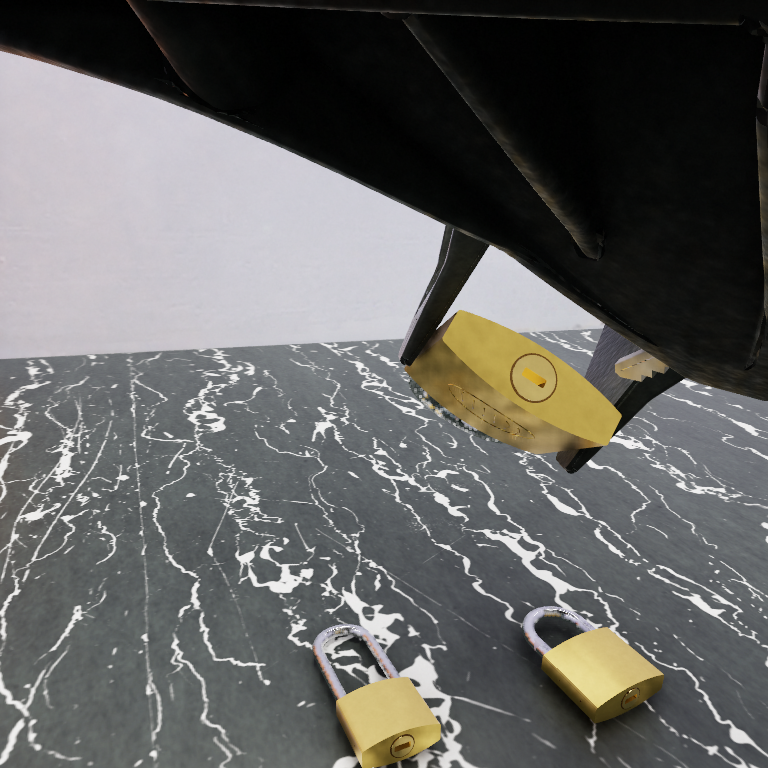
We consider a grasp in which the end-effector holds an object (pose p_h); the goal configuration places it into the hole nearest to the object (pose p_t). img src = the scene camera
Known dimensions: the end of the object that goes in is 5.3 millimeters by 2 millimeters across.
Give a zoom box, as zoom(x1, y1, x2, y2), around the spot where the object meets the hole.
zoom(490, 290, 690, 490)
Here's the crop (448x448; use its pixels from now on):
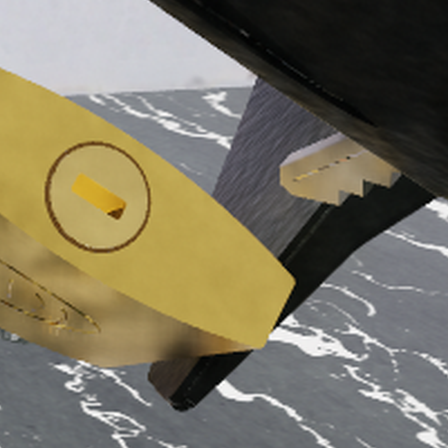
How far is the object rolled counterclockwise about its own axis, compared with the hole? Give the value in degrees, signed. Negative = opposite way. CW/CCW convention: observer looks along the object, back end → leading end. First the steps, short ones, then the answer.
Across its leading end, its midline runs from [275, 167] to [306, 195]
Matched to the hole, that would run from [273, 170] to [308, 192]
So it's rolled about 11° clockwise
Answer: -11
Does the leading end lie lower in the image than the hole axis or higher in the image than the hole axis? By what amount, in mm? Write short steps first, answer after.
Leading end at [290, 181], hole at [99, 196]
Gap along the axis ≈ 32.6 mm
Pushed straight in, it lands at [117, 235]
Its miss has a component of 42.3 px down in the image
Scale that way ≈ 9.57 px/mm
Offset = 42.3 / 9.57 = 4.4 mm
Answer: lower, 4.4 mm
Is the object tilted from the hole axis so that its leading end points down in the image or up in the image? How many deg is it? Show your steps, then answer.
Leading end at [290, 181]
10 mm back along its center line: [358, 154]
If it were straight, that would be at [362, 158]
The difference has a component of 5.3 px up in the image
At about 13.12 px/mm, that's 5.3 / 13.12 = 0.4 mm
Its back end leans asin(0.4 / 10) = 2° that way, so its leading end points down in the image
Answer: down, 2 degrees
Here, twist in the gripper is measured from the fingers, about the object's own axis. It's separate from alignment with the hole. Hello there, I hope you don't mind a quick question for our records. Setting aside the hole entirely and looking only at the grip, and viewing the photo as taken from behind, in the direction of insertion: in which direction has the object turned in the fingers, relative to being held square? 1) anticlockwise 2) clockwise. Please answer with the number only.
2
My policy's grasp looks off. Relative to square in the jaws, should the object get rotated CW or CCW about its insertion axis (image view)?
CCW
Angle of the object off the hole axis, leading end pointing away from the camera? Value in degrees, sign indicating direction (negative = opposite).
1
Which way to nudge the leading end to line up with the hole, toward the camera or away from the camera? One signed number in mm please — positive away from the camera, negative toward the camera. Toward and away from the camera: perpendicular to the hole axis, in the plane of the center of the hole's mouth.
-0.5
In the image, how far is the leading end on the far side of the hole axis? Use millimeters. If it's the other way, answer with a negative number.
0.5
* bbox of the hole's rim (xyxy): [69, 171, 128, 221]
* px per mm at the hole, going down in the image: 9.6
